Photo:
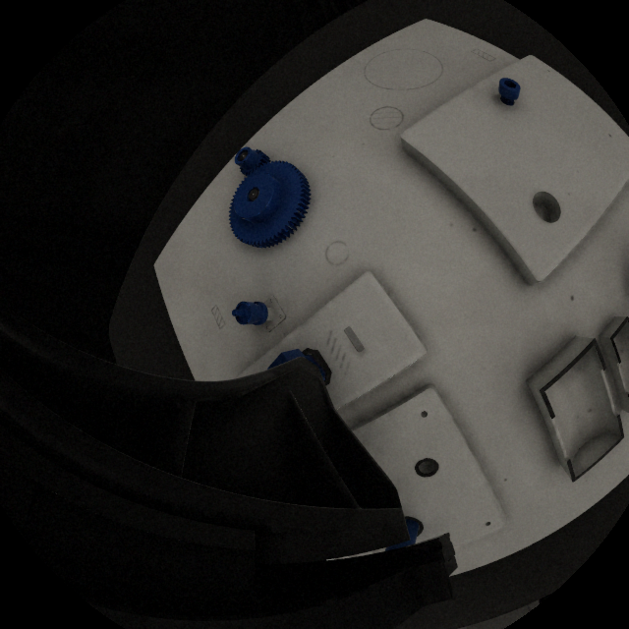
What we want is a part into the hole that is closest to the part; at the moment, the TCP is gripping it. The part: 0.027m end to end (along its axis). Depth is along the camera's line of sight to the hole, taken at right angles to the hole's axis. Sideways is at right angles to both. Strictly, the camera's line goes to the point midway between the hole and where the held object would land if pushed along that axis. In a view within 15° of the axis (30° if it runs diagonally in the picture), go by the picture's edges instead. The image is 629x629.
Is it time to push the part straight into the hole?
Yes. It's lined up and straight, so guide it straight in.
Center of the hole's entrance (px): (314, 368)
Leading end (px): (313, 367)
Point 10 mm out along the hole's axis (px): (306, 371)
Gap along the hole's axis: 1 mm
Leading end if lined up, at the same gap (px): (313, 368)
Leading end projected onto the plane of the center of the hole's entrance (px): (314, 367)
